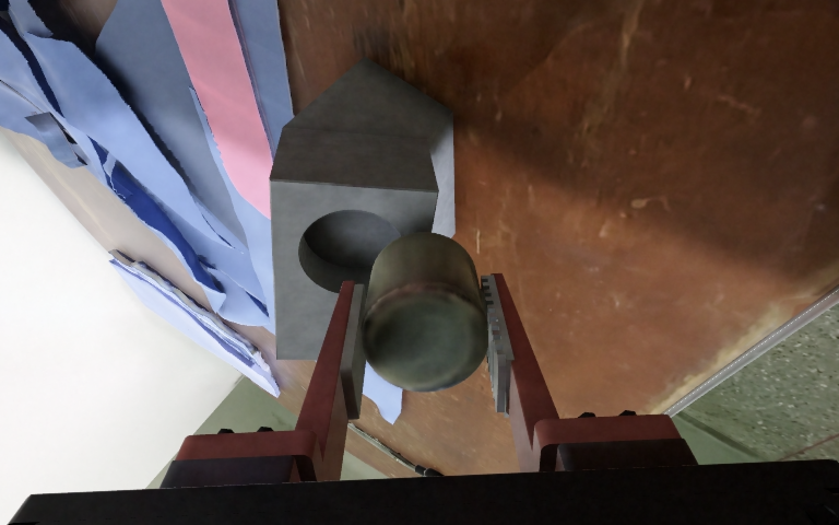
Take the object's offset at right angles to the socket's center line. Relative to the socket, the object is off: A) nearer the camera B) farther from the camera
B
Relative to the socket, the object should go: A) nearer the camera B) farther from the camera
A
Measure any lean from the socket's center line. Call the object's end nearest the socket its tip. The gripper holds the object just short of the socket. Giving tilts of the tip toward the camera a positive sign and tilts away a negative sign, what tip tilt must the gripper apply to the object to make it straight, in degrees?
+13.4°
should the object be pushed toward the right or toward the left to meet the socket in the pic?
toward the left
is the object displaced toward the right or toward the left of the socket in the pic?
toward the right
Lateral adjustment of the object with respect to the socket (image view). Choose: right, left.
Left
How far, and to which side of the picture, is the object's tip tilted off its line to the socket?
4.8° to the right
